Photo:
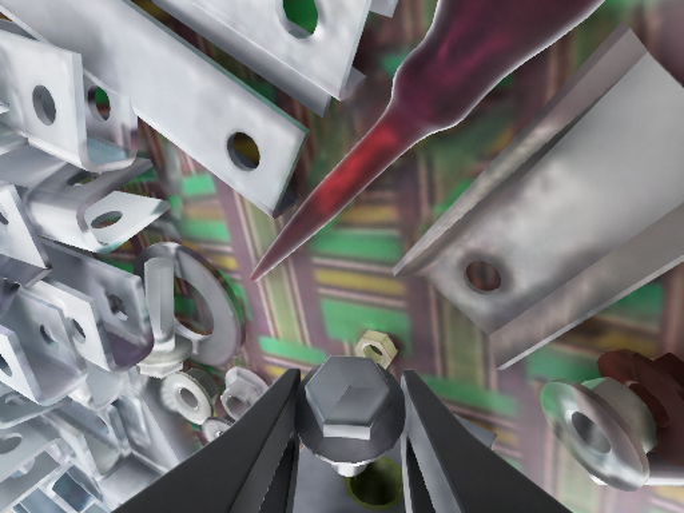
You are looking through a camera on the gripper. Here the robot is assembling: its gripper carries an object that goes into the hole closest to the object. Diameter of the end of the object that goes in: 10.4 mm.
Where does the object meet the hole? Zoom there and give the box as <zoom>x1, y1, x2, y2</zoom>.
<zoom>250, 243, 520, 513</zoom>
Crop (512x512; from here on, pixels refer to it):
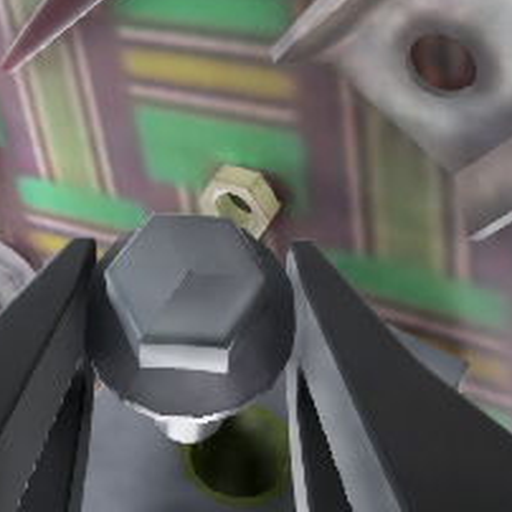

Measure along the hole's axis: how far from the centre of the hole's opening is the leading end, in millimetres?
9.2 mm

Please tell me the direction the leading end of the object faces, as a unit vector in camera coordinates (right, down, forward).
[0.01, 0.71, 0.71]

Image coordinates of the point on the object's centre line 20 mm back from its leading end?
[188, 340]

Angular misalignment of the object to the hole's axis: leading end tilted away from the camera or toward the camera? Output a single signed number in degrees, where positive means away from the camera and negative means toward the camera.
16

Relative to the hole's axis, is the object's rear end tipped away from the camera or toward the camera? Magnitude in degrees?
16 degrees toward

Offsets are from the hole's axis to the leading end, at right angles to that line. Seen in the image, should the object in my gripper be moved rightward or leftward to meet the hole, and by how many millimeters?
Rightward, 7.0 mm

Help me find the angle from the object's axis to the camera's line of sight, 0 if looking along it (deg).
22

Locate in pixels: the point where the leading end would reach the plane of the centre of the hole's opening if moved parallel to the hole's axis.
[188, 450]

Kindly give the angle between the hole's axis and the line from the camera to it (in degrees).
36

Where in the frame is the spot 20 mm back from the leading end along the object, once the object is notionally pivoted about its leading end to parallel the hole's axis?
[190, 301]

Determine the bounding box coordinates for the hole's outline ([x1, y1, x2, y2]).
[189, 409, 286, 497]

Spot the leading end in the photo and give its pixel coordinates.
[189, 407]

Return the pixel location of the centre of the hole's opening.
[238, 451]
